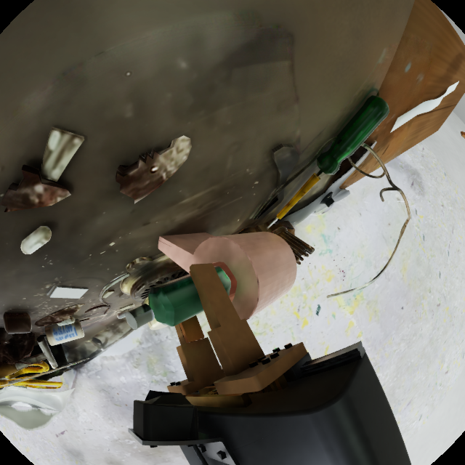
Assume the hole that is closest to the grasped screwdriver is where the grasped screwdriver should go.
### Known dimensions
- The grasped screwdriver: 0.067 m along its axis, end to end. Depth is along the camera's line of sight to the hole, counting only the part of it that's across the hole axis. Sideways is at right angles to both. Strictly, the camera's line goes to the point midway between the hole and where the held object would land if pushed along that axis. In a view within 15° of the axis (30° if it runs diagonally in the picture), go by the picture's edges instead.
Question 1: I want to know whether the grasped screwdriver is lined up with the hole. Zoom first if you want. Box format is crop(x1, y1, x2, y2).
crop(80, 200, 250, 370)
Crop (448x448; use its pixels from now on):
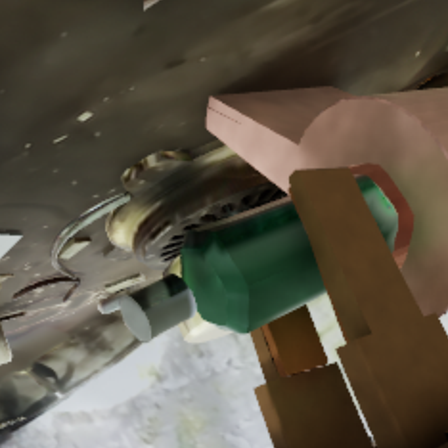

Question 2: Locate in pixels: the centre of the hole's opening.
(367, 218)

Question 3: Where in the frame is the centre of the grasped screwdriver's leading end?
(369, 215)

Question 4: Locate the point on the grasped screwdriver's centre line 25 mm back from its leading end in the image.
(296, 248)

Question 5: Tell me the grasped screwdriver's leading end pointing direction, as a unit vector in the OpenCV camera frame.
[0.60, -0.13, 0.79]

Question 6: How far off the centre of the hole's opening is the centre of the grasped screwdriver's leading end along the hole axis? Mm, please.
1.6 mm

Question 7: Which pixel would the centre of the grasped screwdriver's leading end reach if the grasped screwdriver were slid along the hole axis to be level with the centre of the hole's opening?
(373, 213)

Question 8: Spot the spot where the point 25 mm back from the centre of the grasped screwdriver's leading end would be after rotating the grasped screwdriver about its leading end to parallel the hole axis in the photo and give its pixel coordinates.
(292, 240)

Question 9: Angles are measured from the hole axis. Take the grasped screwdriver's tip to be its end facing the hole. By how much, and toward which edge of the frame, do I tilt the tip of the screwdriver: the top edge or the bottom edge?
4.4° toward the bottom edge

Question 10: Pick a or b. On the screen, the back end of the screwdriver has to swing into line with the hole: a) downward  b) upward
b

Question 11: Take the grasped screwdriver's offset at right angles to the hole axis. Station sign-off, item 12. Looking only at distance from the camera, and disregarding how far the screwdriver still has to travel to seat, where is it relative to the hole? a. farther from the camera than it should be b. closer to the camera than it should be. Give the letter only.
b

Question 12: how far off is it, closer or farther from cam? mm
closer, 2.6 mm
